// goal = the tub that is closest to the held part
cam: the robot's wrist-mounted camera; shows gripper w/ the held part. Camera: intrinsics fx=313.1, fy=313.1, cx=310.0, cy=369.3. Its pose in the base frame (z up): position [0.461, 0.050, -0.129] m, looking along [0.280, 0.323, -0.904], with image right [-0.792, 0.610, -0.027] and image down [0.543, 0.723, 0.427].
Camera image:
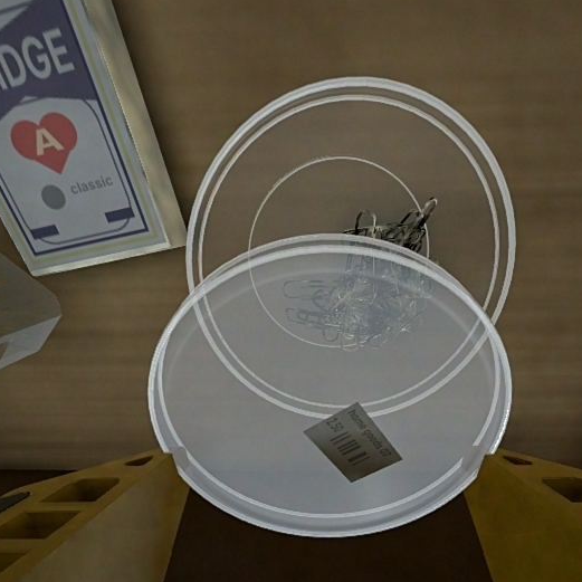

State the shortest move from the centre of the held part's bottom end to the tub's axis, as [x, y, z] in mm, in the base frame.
[-24.5, -23.5, 0.0]

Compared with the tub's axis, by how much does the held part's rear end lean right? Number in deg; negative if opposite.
-1

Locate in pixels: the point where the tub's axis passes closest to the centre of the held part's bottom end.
(349, 292)

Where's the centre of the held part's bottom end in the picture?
(325, 411)

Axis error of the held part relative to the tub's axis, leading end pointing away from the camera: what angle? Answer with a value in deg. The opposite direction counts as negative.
-5

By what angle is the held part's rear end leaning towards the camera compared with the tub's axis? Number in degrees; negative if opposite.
-5

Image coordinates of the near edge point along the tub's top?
(326, 75)

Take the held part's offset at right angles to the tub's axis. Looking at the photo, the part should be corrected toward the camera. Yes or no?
Yes

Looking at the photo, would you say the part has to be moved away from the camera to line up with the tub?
No

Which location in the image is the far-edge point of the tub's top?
(360, 420)

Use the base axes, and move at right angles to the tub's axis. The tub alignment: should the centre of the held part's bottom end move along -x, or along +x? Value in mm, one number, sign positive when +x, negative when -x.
-24.5

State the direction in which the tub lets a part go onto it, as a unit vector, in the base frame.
[0.00, 0.00, -1.00]

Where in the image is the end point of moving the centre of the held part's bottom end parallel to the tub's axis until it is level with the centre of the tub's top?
(325, 396)

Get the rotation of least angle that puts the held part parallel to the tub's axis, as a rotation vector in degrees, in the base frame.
[4, -3, 0]

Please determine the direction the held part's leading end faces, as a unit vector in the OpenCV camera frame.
[0.03, -0.50, 0.87]

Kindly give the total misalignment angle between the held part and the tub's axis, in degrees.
5°
